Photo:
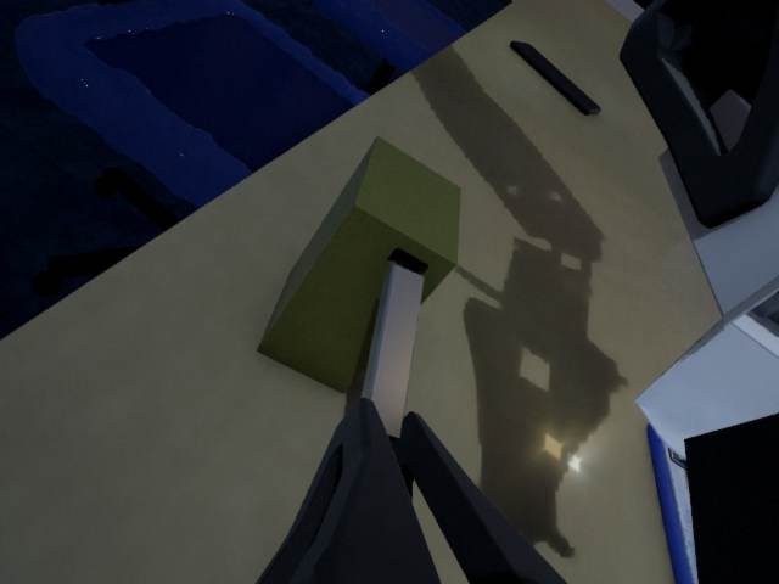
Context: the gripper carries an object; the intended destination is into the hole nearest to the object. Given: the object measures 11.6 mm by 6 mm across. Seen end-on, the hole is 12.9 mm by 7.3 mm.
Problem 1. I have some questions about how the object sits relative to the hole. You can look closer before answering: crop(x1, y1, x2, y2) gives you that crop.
crop(280, 190, 500, 410)
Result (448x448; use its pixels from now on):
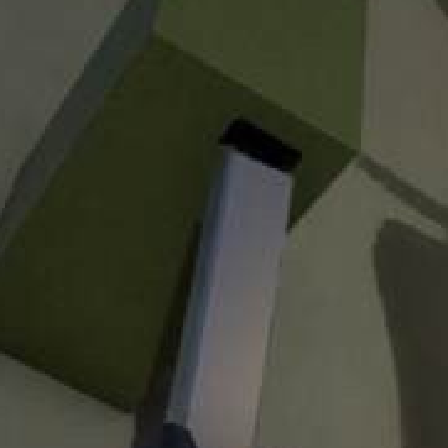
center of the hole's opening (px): (259, 150)
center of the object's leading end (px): (255, 172)
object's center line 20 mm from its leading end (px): (236, 284)
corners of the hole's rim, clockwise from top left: (237, 115), (305, 154), (280, 184), (213, 146)
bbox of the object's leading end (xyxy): [214, 150, 296, 193]
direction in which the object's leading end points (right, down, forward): [0.15, -0.84, 0.52]
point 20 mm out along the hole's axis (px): (246, 228)
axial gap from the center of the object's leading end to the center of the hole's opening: 6.5 mm
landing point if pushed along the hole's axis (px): (258, 149)
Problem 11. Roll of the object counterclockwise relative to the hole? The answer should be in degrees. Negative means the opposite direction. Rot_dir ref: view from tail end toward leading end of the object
1
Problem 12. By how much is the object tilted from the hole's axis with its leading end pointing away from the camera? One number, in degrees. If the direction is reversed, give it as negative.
-20
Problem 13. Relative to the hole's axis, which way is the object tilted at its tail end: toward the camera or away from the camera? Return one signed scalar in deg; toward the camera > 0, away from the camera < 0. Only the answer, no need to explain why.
-20
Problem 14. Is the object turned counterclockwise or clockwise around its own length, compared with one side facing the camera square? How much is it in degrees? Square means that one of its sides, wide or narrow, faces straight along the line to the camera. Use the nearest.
clockwise, 23°
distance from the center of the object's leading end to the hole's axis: 0.3 mm
